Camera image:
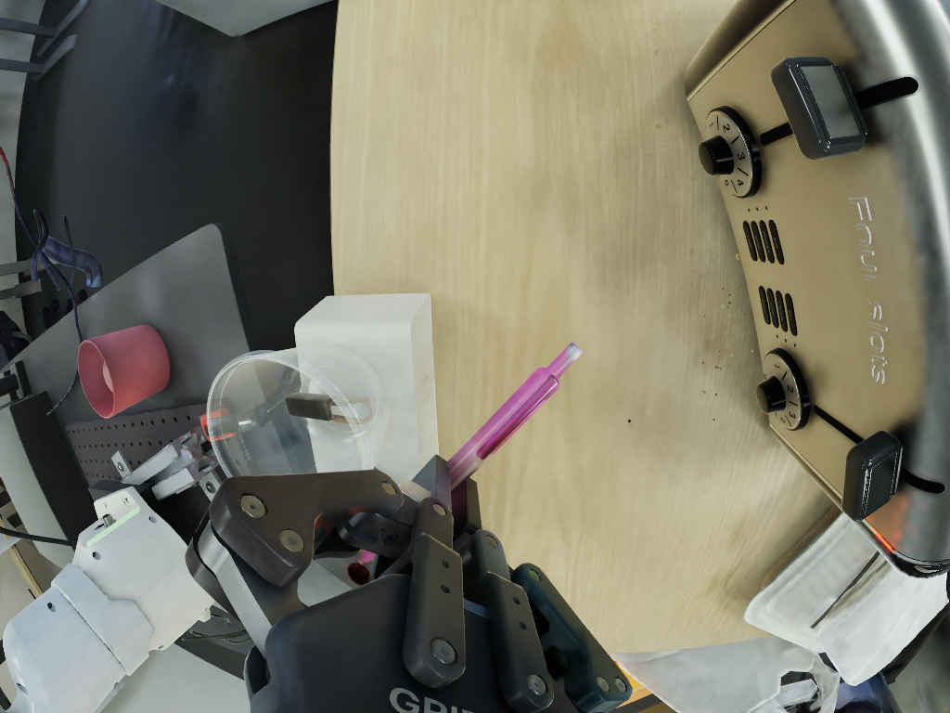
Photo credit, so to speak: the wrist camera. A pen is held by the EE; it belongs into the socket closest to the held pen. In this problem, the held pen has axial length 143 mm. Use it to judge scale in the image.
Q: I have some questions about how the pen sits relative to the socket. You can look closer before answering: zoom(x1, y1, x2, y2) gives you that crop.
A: zoom(310, 510, 410, 610)
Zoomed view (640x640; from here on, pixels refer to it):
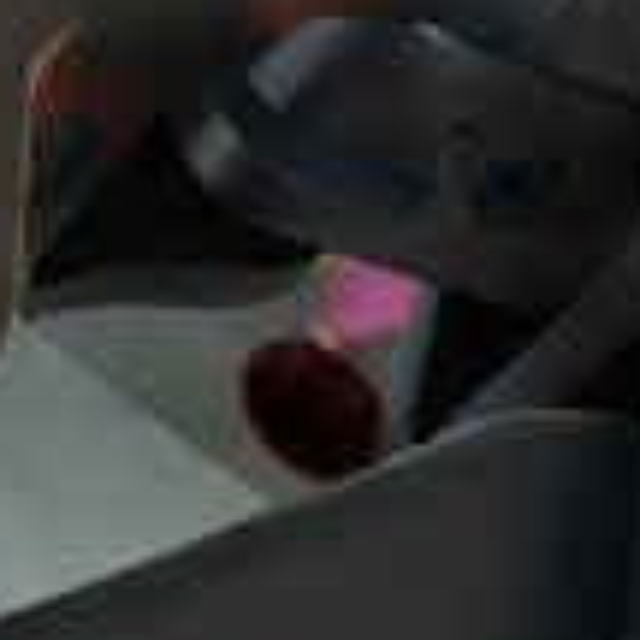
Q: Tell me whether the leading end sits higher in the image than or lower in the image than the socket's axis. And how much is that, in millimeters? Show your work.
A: Leading end at (324, 335), socket at (317, 411)
Gap along the axis ≈ 3.4 mm
Pushed straight in, it lands at (303, 352)
Its miss has a component of 54.6 px toward the top of the picture
Scale that way ≈ 12.92 px/mm
Offset = 54.6 / 12.92 = 4.2 mm
Final answer: 4.2 mm higher
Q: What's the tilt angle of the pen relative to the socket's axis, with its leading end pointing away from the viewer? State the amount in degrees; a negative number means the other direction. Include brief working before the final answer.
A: Leading end at (324, 335)
10 mm back along its center line: (392, 273)
If it were straight, that would be at (389, 281)
The difference has a component of 7.5 px away from the viewer
At about 9.49 px/mm, that's 7.5 / 9.49 = 0.8 mm
Its tail end leans asin(0.8 / 10) = 5° that way, so its leading end points toward the viewer
Final answer: -5
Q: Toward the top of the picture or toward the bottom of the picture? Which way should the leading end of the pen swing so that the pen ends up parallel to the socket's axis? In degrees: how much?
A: 2° up
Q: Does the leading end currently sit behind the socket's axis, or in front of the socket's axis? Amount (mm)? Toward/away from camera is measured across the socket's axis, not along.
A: 3.0 mm behind
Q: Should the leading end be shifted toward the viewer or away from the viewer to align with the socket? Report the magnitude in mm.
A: 3.0 mm toward
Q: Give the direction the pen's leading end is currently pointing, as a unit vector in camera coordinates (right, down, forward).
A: [-0.65, 0.72, 0.23]
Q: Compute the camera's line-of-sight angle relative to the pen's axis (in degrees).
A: 45
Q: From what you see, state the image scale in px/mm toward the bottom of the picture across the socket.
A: 13.0
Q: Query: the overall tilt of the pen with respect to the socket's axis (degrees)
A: 5
